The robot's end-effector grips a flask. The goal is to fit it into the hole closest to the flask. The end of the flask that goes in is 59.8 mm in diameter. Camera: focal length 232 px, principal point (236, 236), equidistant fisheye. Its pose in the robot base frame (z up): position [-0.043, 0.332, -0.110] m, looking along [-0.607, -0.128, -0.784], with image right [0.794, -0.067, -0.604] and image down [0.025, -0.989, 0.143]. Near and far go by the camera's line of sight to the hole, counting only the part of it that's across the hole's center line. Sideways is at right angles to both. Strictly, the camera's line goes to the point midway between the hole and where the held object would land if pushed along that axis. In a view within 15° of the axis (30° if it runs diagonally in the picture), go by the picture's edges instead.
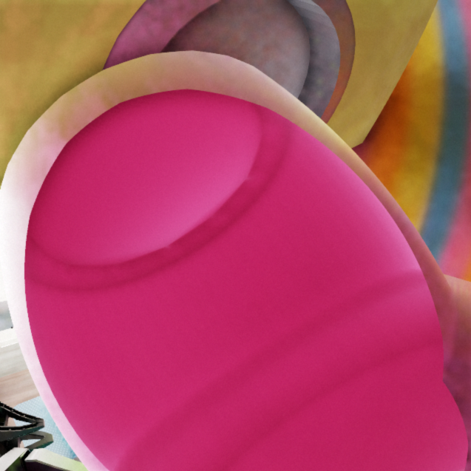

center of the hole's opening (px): (259, 113)
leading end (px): (156, 196)
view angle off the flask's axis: 56°
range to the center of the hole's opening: 5.9 cm
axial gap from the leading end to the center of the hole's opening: 5.5 mm
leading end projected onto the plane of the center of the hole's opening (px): (146, 179)

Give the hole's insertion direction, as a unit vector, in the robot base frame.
[-0.67, 0.74, 0.00]

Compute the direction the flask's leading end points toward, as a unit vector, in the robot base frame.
[-0.61, 0.79, 0.01]

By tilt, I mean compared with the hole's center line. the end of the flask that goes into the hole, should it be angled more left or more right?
left

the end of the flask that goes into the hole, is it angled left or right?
right

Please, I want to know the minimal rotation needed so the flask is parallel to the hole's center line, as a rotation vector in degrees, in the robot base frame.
[-1, 0, 4]

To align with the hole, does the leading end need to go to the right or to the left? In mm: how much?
right, 28.9 mm

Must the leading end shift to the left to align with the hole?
no

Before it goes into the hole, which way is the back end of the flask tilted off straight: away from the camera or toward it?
The back end is tilted 2° away from the camera.
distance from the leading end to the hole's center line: 30.6 mm
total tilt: 4°
